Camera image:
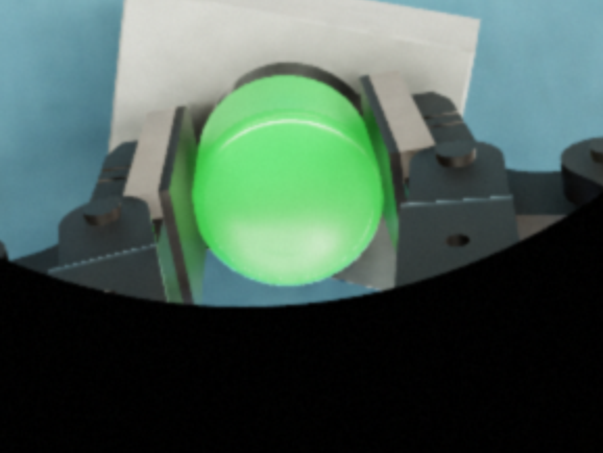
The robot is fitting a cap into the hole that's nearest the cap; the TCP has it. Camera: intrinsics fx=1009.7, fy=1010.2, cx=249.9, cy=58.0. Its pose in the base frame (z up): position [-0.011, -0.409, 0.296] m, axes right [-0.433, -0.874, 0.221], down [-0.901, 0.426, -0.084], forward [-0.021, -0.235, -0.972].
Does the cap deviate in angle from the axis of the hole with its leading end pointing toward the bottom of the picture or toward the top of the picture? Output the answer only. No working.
up
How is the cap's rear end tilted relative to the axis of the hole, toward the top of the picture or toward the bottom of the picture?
down
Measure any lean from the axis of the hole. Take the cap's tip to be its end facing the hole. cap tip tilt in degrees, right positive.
-14
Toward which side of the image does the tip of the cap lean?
Left
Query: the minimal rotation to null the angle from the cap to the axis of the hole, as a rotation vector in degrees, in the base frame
[-10, 8, -6]
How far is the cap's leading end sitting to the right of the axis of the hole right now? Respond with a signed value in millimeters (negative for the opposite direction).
0.1
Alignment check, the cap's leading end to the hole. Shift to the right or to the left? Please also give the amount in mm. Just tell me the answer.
0.1 mm left
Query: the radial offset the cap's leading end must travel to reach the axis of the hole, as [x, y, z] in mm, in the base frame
[-0.1, 0.1, -0.1]
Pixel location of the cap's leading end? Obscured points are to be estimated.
[284, 158]
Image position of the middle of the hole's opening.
[292, 147]
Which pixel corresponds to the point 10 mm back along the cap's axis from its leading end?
[286, 180]
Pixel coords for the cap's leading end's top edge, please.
[285, 75]
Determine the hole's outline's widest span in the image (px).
176
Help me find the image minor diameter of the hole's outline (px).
163
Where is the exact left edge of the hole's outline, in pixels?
[208, 141]
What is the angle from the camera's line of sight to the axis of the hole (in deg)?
21
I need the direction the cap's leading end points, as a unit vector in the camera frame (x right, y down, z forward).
[0.01, -0.28, 0.96]
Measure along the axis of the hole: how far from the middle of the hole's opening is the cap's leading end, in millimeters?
6.7 mm
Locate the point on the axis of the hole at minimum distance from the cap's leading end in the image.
[284, 159]
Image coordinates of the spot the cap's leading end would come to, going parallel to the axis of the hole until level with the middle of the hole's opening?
[292, 147]
